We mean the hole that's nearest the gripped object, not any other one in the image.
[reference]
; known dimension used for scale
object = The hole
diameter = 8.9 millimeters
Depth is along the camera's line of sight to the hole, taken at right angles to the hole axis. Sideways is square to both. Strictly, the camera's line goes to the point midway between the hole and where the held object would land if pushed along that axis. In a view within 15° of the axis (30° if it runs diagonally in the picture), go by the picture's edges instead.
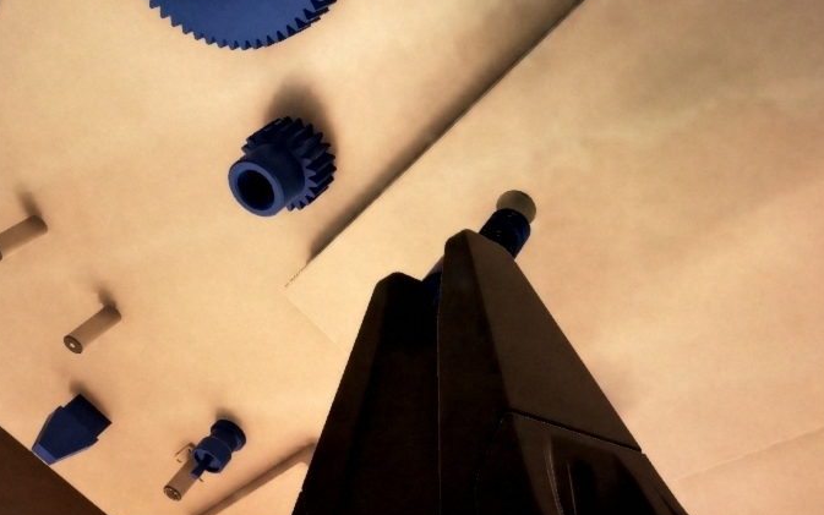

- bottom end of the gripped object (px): (510, 226)
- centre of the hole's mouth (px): (516, 208)
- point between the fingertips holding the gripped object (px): (440, 267)
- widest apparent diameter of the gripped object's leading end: 43 px
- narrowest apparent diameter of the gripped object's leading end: 36 px
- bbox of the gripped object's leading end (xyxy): [489, 207, 531, 245]
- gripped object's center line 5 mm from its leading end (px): (501, 239)
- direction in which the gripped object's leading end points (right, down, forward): [0.38, -0.48, 0.79]
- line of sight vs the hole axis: 32°
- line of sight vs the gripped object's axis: 34°
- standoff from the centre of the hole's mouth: 0.021 m
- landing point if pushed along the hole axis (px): (537, 180)
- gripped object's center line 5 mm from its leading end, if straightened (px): (502, 239)
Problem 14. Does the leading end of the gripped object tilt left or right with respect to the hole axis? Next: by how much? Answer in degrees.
3° right
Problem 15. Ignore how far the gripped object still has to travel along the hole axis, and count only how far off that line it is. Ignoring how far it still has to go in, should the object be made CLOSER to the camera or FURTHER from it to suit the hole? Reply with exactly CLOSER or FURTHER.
FURTHER
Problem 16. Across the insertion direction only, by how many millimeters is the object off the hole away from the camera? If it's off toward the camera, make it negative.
-9 mm
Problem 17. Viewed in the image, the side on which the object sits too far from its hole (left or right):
Right
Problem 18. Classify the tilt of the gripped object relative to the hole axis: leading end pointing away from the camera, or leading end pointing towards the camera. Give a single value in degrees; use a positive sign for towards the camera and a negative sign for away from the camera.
0
